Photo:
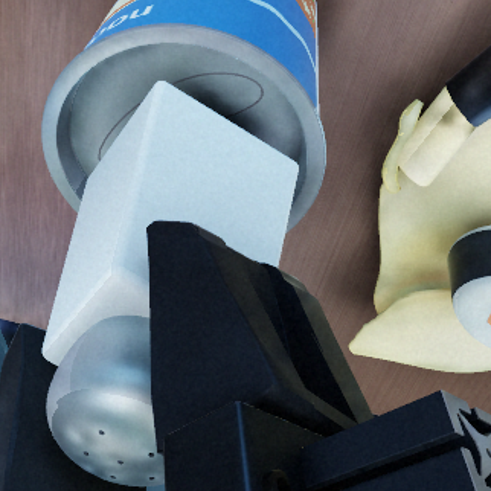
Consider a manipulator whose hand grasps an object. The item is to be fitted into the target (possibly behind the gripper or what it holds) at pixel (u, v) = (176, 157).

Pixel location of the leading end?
(188, 171)

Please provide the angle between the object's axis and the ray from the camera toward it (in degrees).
36°

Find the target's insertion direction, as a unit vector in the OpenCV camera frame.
[0.24, -0.57, 0.78]

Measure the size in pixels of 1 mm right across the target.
4.3

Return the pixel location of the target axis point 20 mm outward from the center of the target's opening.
(161, 211)

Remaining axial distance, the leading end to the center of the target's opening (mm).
3.4 mm

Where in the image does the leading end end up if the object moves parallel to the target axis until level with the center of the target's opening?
(190, 163)

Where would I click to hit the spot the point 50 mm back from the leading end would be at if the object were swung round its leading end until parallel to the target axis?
(148, 340)

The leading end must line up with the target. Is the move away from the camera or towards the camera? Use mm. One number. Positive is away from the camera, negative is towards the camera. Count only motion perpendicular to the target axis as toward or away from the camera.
-0.5

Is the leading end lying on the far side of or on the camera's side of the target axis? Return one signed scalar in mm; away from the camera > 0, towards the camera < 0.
0.5

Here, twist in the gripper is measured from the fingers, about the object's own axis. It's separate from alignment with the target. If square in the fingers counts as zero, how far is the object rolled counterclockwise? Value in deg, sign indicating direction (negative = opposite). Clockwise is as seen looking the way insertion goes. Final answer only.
10

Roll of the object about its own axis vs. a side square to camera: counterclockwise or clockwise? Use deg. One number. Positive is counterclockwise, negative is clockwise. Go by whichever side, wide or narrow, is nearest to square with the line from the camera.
-22
